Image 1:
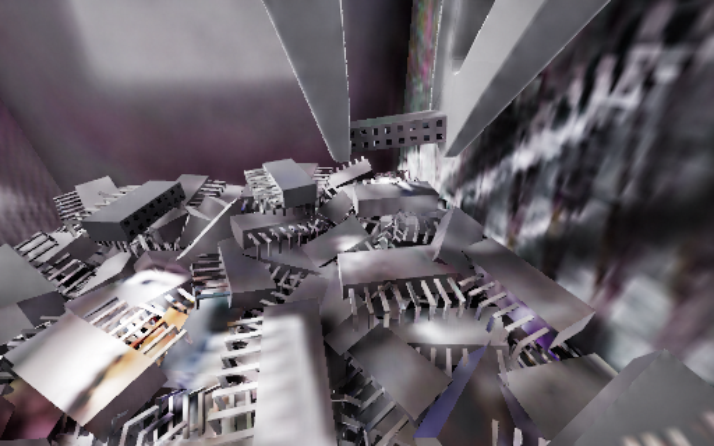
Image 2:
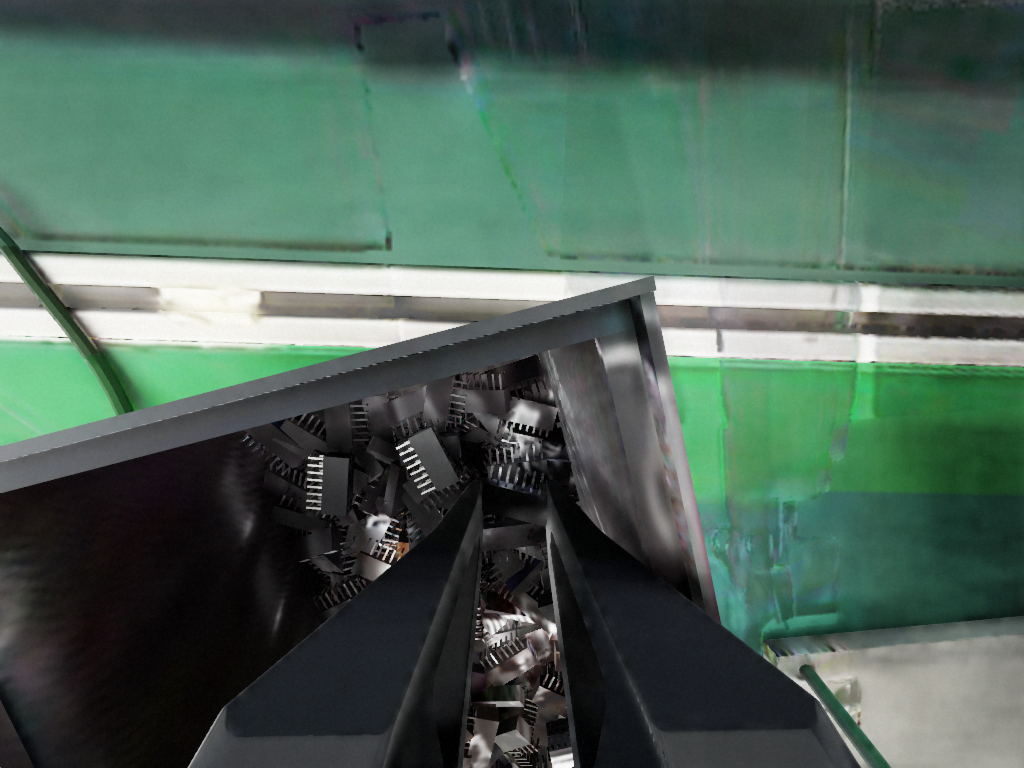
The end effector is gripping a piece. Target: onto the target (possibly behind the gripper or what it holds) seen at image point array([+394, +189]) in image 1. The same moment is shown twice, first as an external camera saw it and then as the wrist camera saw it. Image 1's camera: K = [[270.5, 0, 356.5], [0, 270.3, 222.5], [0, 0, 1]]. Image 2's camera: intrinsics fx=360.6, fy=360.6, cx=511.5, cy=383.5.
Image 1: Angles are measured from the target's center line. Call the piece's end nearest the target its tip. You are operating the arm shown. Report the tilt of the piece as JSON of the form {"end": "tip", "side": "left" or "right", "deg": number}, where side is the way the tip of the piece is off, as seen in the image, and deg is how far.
{"end": "tip", "side": "right", "deg": 9}

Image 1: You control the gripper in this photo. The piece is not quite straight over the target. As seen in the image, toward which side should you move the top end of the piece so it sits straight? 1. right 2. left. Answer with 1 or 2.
1
